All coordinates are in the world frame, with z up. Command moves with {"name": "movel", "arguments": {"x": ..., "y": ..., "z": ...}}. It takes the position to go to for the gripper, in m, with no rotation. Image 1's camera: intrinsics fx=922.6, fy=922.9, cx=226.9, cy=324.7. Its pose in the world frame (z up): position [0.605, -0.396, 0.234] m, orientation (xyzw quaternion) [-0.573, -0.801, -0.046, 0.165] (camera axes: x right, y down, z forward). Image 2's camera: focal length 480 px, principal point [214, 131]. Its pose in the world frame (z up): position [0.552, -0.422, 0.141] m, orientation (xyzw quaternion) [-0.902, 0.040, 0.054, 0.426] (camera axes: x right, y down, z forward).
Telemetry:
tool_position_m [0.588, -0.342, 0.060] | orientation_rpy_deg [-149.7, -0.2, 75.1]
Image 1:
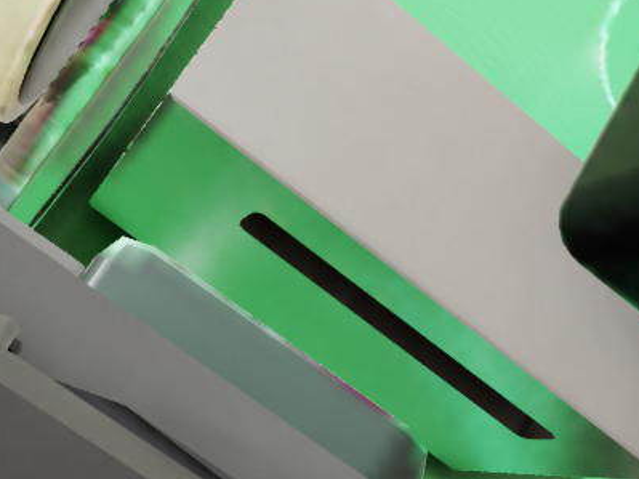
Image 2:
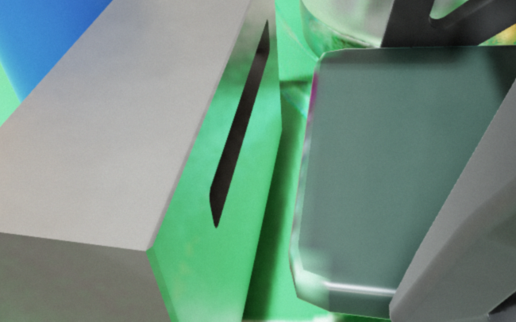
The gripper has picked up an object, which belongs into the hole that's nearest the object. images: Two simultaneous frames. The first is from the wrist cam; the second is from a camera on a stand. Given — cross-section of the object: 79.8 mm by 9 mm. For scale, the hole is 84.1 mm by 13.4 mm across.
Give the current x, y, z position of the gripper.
[0.588, -0.342, 0.060]

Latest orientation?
[-149.7, -0.2, 75.1]
